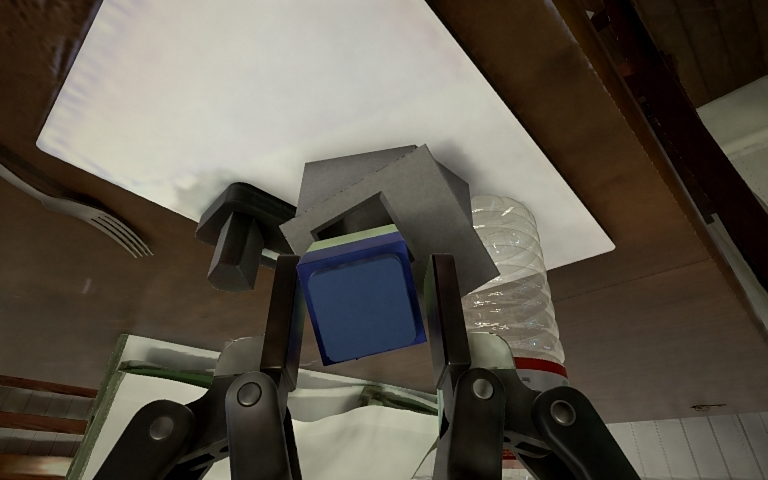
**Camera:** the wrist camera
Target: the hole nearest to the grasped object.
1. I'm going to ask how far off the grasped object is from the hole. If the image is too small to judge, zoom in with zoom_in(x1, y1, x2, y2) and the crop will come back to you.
zoom_in(250, 130, 510, 390)
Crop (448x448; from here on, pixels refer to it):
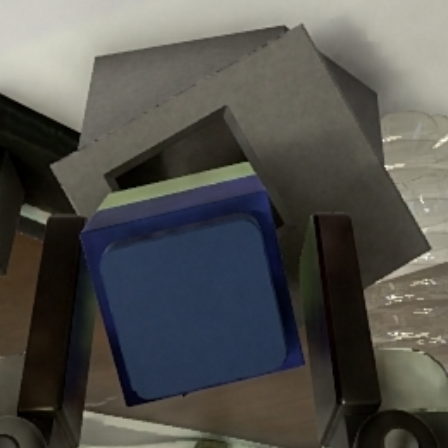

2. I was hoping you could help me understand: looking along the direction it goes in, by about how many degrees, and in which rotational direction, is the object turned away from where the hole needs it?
17° clockwise

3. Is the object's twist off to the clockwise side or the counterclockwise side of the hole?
clockwise

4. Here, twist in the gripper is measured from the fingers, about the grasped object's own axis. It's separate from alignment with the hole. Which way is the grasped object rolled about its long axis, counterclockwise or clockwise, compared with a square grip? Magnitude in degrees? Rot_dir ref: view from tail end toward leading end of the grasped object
13° counterclockwise

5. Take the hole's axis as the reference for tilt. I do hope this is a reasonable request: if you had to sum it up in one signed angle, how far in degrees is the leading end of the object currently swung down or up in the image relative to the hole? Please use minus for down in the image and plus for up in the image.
+11°

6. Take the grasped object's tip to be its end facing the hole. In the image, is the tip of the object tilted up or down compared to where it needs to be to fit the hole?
up

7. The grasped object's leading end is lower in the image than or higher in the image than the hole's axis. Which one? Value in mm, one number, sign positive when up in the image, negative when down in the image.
-10

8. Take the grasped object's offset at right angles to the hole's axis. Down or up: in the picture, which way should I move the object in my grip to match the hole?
up
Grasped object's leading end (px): (194, 245)
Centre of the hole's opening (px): (201, 201)
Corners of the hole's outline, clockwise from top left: (102, 174), (227, 104), (298, 227), (174, 299)
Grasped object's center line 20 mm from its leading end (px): (195, 270)
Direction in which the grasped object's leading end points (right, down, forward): [-0.05, -0.17, 0.98]
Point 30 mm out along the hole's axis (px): (202, 200)
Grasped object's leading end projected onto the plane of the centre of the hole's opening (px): (194, 244)
